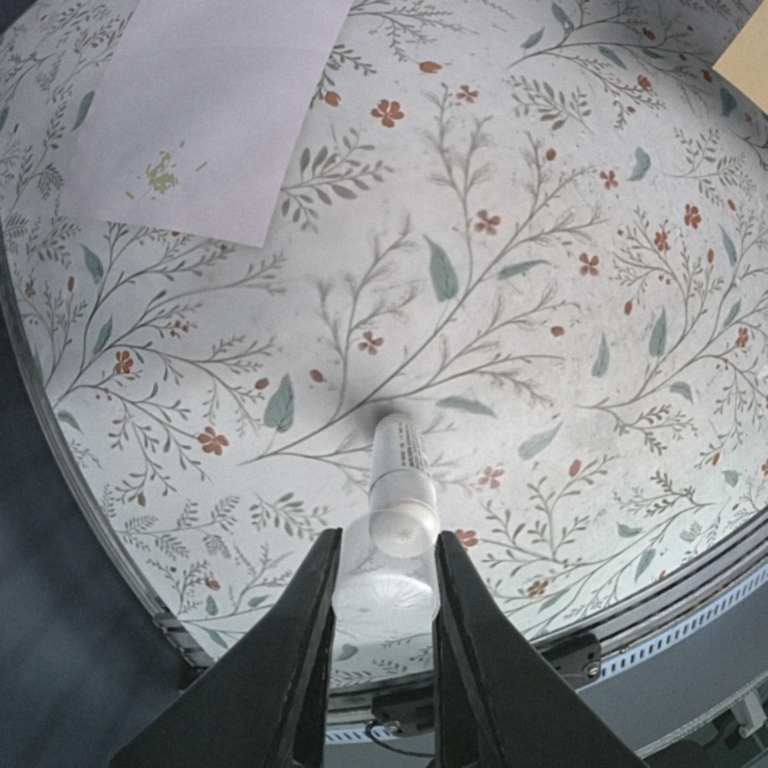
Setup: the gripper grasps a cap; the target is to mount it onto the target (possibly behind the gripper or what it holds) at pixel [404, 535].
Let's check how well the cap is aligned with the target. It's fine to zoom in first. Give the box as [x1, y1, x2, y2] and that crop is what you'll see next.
[290, 480, 470, 660]
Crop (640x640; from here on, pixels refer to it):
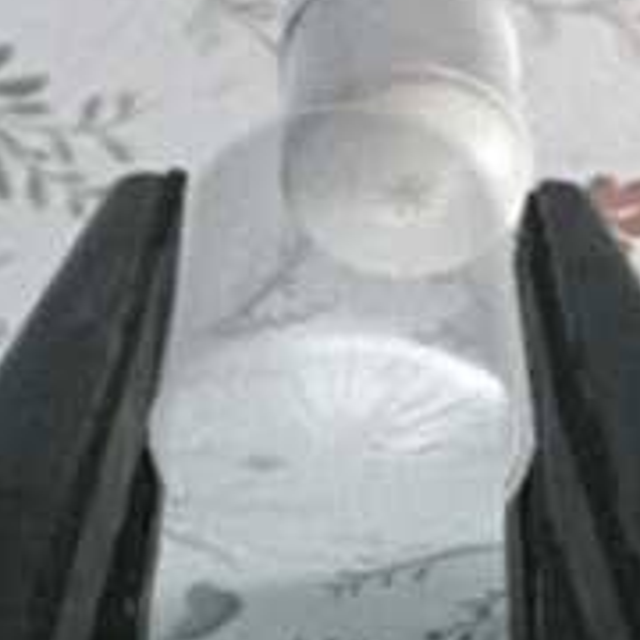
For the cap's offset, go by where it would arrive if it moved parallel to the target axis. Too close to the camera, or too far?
Too close.
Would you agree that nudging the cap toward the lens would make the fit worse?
Yes
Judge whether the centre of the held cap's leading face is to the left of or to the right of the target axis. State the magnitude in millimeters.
5.5 mm left
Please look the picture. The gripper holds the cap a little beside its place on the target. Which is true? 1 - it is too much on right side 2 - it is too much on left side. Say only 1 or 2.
2
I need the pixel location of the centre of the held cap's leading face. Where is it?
(344, 238)
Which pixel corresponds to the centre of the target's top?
(407, 196)
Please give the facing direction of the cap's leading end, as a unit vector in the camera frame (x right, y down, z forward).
[0.01, -0.21, 0.98]
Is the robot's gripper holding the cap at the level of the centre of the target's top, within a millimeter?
no
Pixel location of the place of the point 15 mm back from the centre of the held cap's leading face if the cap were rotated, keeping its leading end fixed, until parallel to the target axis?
(343, 361)
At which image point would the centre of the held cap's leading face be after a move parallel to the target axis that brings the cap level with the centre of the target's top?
(344, 153)
